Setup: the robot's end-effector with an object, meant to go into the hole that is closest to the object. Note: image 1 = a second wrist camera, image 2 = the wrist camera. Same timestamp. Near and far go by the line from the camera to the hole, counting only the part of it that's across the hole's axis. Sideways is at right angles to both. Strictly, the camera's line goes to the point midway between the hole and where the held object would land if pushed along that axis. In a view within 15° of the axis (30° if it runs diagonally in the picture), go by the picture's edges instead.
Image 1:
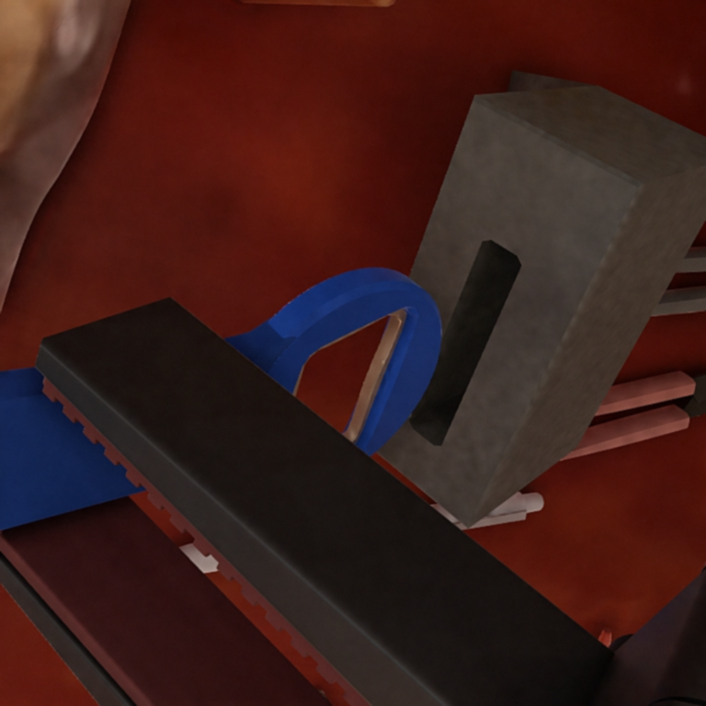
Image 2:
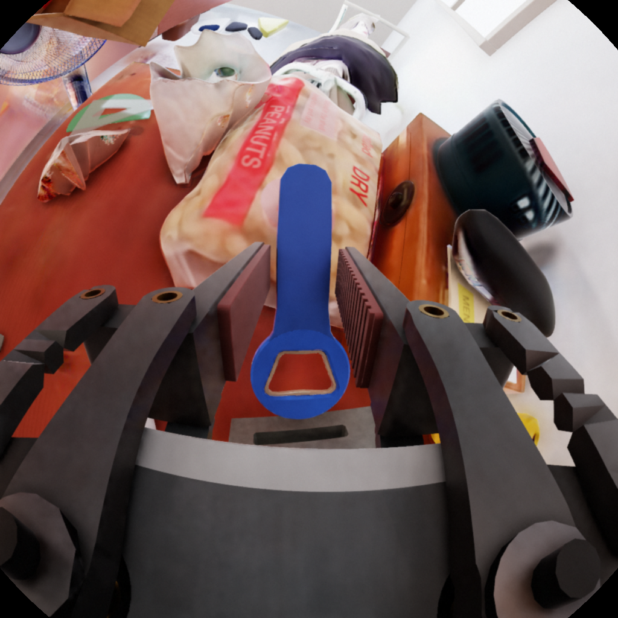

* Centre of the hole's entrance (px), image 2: (300, 435)
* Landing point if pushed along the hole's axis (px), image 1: (461, 350)

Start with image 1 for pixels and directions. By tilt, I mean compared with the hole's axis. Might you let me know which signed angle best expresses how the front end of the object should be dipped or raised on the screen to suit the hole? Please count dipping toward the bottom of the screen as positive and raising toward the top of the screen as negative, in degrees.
-9.5°

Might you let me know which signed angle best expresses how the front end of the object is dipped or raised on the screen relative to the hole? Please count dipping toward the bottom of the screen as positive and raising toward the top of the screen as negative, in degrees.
+9.5°
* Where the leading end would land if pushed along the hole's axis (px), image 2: (300, 435)
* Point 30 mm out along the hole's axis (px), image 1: (374, 389)
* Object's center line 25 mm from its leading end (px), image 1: (333, 386)

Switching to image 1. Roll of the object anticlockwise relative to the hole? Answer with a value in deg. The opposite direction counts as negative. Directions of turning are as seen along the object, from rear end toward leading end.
1.0

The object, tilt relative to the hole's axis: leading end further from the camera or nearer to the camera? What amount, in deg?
2.6 degrees nearer

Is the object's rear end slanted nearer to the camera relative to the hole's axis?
No
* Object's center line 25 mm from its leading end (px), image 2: (300, 373)
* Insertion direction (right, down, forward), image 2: [0.01, 0.95, 0.31]
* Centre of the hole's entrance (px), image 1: (460, 349)
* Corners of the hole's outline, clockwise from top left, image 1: (484, 235), (524, 260), (439, 449), (407, 424)

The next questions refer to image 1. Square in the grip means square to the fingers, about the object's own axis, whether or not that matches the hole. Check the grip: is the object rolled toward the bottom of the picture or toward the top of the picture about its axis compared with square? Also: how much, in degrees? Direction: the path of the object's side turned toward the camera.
8.5 degrees up
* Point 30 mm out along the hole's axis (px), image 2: (299, 392)
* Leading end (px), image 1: (424, 368)
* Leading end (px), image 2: (300, 417)
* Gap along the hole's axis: 14 mm

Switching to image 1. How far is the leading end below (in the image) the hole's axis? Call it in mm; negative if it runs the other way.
0
